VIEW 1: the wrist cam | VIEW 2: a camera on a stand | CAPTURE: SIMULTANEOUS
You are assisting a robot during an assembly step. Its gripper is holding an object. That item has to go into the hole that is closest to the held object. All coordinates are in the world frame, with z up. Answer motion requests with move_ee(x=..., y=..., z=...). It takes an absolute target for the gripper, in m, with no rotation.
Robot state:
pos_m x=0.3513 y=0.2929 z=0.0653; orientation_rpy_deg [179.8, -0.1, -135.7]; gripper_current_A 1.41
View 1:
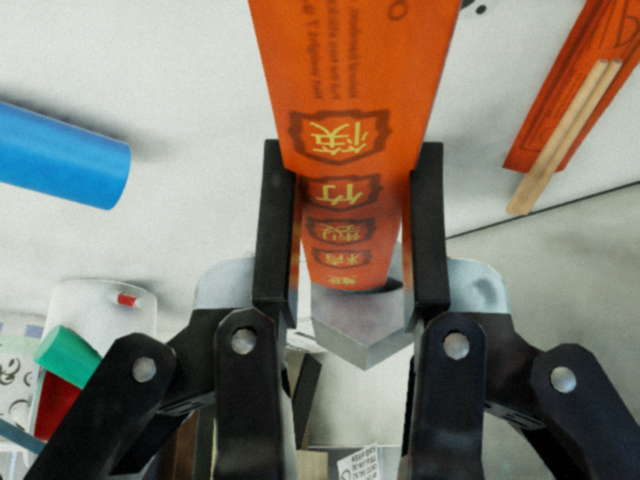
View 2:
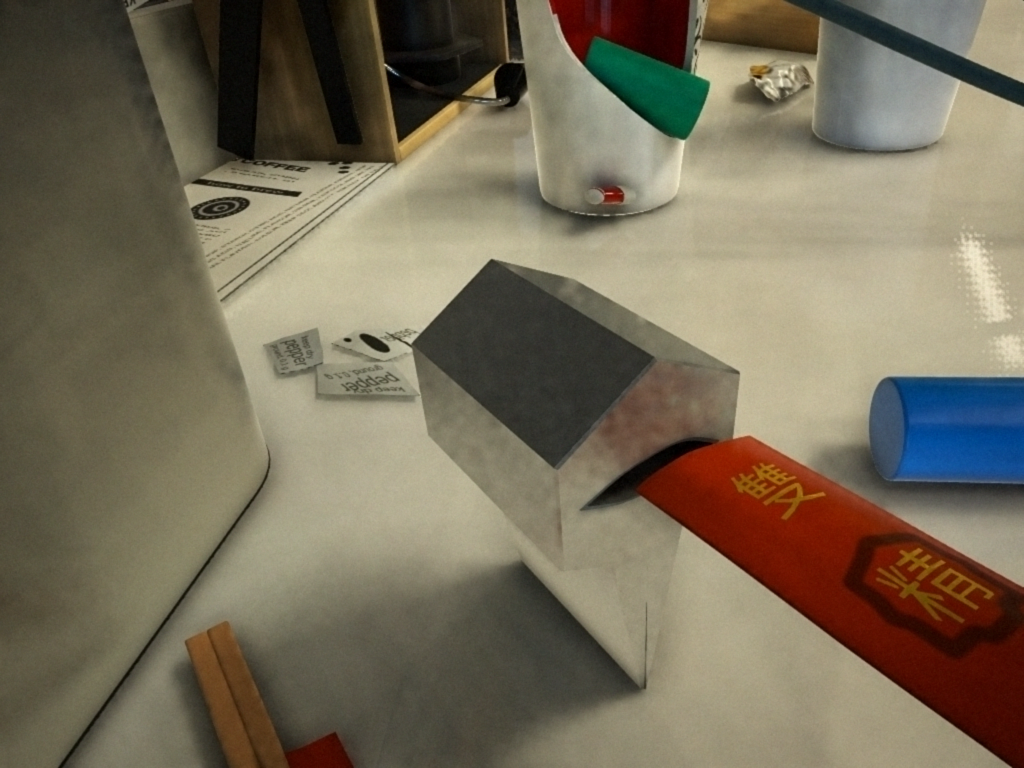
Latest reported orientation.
[179.8, -0.1, -135.7]
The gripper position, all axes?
x=0.3513 y=0.2929 z=0.0653
